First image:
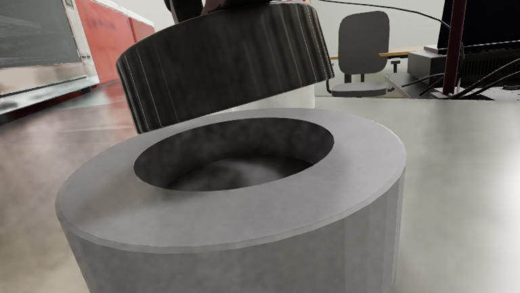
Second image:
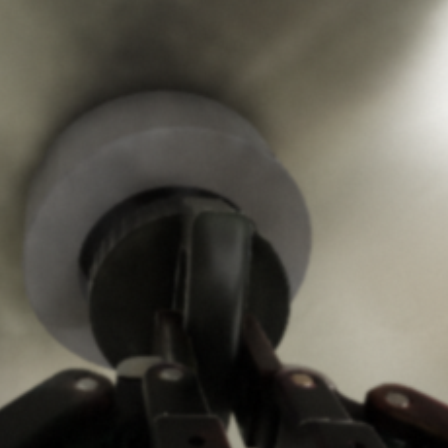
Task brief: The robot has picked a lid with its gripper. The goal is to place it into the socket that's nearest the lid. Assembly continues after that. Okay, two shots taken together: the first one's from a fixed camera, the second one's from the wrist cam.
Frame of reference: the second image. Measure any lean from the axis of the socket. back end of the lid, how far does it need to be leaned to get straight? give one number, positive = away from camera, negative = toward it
+14°

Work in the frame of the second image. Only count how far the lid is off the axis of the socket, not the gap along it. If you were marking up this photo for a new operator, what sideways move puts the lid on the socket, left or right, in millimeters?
Left, 3.1 mm
